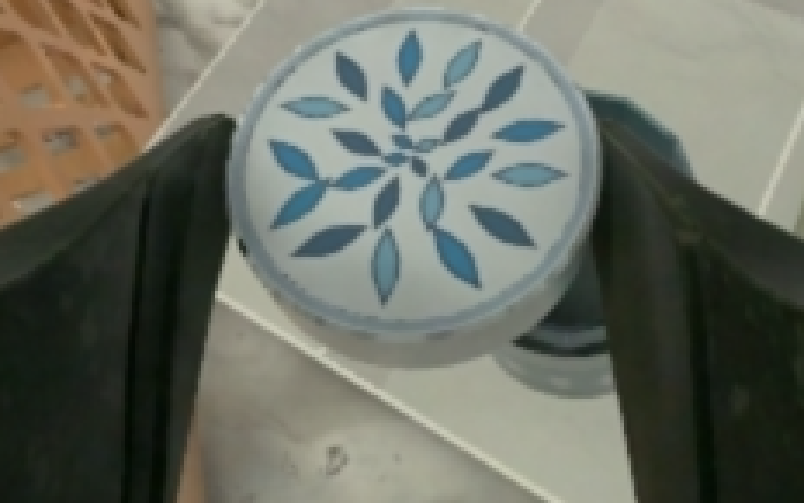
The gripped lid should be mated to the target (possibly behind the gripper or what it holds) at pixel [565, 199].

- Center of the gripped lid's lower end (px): (419, 193)
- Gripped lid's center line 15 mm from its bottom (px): (412, 154)
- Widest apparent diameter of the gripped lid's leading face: 347 px
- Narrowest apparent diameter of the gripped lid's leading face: 312 px
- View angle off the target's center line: 23°
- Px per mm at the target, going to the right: 4.6
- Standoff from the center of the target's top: 27.7 mm
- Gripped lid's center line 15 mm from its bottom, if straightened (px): (403, 158)
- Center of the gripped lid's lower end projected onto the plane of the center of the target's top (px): (444, 243)
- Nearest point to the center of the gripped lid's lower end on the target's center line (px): (560, 142)
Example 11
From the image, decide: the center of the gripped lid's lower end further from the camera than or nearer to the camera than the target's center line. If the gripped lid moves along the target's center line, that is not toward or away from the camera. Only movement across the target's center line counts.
Nearer
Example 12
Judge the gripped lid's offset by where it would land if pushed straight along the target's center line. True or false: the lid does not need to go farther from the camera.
False
